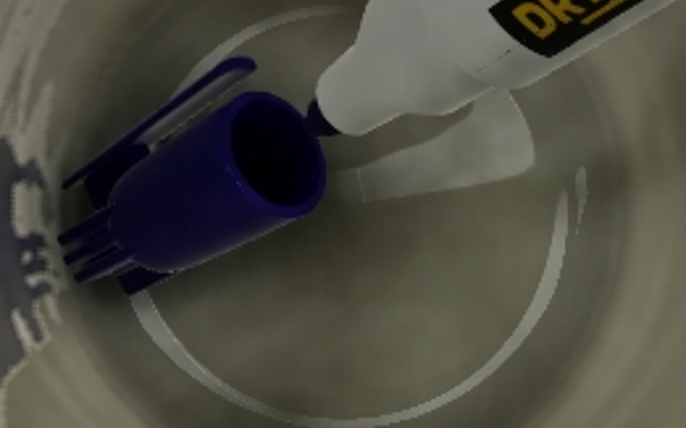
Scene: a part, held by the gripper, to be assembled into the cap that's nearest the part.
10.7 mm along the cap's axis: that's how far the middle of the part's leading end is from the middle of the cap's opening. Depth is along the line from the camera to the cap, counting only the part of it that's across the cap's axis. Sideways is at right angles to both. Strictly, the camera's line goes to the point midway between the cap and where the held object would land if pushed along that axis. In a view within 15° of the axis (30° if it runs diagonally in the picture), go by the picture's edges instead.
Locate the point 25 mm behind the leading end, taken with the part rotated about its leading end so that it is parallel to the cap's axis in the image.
(495, 22)

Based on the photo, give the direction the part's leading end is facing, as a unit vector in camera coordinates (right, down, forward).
[-0.59, 0.25, 0.77]

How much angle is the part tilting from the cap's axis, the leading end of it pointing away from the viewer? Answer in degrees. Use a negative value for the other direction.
10

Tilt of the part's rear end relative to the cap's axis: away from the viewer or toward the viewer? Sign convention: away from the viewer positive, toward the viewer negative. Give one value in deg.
-10

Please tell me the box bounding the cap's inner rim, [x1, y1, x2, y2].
[230, 100, 319, 207]

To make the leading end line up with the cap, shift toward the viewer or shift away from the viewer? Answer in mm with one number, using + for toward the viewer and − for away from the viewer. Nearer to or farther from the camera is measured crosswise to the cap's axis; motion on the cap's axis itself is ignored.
-5.1

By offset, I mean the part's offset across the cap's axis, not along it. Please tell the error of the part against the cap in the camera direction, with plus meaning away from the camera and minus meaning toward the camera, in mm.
-5.1 mm

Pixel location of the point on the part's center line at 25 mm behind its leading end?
(459, 21)

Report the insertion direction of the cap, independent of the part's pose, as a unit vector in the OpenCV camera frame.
[-0.72, 0.28, 0.64]

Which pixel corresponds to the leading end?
(309, 128)

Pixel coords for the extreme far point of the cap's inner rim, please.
(309, 134)

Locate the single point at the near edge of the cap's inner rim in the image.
(240, 173)

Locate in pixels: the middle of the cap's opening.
(276, 153)

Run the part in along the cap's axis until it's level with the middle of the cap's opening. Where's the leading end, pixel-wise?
(246, 163)

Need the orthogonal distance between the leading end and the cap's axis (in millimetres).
5.1 mm
